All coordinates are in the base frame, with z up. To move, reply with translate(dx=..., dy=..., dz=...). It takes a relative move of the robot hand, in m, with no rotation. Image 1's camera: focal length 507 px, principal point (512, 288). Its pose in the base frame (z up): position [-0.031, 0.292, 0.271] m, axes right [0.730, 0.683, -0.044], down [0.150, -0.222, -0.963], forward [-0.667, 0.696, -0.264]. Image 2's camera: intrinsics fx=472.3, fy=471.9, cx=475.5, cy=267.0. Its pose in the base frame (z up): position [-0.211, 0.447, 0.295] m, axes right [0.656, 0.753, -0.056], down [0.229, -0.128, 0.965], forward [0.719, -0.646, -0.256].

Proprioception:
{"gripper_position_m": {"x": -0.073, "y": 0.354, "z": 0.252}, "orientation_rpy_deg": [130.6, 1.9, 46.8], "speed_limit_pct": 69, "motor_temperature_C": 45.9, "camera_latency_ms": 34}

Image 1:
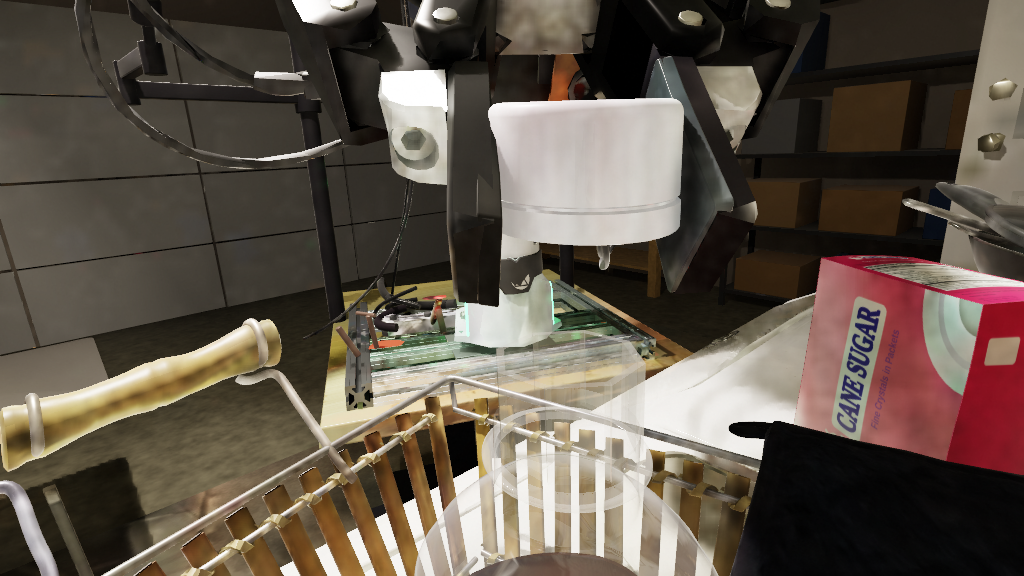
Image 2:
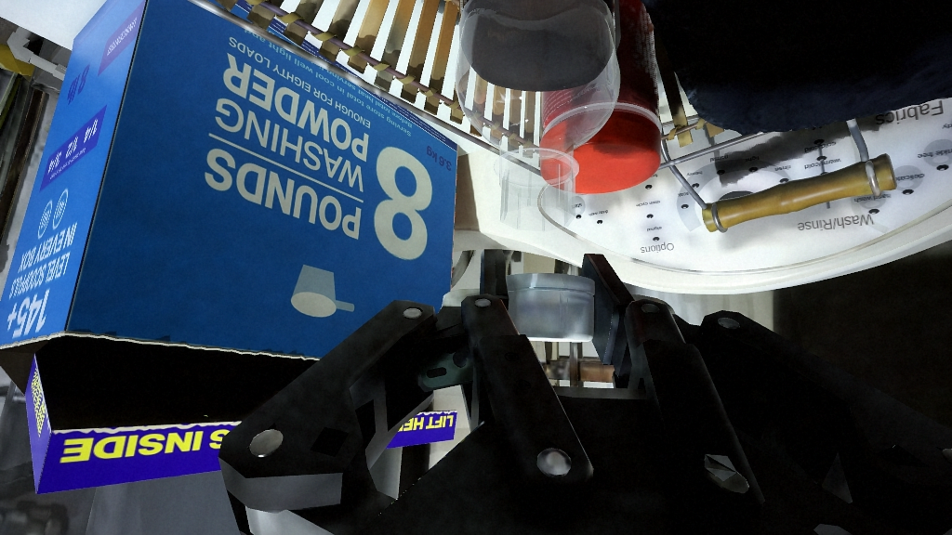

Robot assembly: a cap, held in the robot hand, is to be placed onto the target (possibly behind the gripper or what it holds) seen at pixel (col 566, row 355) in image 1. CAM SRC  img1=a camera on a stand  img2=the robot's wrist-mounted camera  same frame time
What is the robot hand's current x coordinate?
-0.073 m
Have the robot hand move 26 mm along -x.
translate(dx=-0.026, dy=0.000, dz=0.000)
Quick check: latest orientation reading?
[130.6, 1.9, 46.8]
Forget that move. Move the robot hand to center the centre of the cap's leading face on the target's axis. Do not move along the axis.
translate(dx=0.000, dy=-0.005, dz=0.000)
